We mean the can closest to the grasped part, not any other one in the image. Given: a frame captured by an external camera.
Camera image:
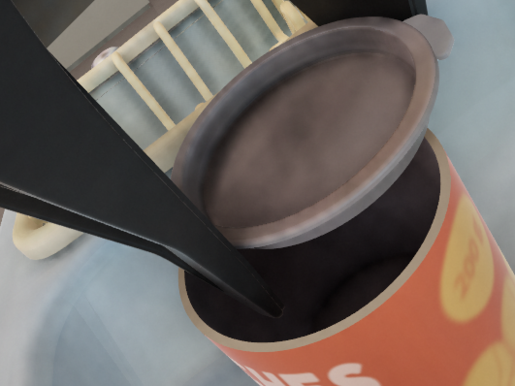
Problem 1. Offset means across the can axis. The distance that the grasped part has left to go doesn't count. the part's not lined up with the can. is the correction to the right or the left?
to the left

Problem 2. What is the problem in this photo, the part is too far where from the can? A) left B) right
B

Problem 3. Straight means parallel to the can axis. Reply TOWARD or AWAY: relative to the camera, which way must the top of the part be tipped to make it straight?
AWAY

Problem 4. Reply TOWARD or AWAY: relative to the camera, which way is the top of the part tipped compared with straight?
TOWARD

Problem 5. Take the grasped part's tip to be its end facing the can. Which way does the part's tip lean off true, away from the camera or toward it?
Away

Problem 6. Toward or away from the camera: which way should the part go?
Toward the camera

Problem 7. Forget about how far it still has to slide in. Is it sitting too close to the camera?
No

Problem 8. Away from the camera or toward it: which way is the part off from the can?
away

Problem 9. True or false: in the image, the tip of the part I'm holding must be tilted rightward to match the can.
False
